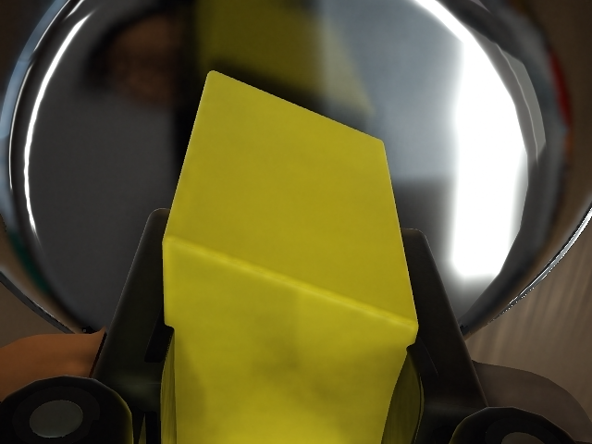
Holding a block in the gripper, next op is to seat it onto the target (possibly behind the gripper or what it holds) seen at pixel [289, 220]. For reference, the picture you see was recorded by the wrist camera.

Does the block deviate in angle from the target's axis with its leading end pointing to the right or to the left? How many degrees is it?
right, 4°
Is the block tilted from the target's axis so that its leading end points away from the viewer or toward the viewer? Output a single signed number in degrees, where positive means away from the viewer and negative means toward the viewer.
0
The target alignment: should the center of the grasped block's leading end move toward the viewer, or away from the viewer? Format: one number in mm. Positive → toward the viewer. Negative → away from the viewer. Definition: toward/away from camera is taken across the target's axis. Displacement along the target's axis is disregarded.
-4
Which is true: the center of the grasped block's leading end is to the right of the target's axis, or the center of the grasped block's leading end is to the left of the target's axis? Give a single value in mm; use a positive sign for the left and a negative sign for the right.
0
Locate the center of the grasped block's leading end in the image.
(287, 214)
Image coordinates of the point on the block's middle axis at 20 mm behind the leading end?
(285, 296)
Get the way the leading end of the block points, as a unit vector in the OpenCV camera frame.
[0.01, -0.58, 0.82]
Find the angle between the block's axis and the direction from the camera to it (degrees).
35°
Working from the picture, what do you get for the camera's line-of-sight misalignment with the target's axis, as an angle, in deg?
35°
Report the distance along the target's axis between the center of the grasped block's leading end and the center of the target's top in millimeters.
4 mm
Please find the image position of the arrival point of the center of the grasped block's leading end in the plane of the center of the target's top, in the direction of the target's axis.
(286, 201)
